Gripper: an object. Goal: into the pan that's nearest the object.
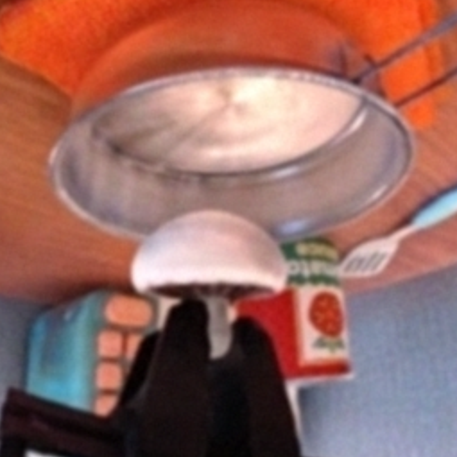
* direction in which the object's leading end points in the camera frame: [0.02, -0.94, 0.33]

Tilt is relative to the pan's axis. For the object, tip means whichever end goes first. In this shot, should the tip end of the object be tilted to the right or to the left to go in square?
It should be tilted to the left.

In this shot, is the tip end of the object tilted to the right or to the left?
It's tilted to the right.

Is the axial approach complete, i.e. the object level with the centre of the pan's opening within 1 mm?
yes
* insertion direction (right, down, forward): [-0.02, -0.90, 0.44]
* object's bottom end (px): (209,213)

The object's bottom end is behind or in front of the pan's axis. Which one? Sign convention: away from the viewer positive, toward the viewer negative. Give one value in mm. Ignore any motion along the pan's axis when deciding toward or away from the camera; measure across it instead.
16.2

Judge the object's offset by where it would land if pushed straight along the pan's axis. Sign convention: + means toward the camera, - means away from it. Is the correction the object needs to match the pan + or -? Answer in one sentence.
The correction is +.
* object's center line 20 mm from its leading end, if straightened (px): (212,276)

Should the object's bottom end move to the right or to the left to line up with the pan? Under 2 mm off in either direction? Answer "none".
right

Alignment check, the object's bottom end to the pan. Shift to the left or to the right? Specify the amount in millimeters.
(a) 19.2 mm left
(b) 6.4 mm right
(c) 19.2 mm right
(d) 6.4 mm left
b
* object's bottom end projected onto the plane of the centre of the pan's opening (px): (209,212)
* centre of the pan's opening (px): (230,187)
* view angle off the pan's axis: 64°
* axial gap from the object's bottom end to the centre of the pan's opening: 0.1 mm

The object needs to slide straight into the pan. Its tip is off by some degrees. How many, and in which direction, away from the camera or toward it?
7 degrees, toward the camera.

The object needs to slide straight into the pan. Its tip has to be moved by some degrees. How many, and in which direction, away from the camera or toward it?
7 degrees, away from the camera.
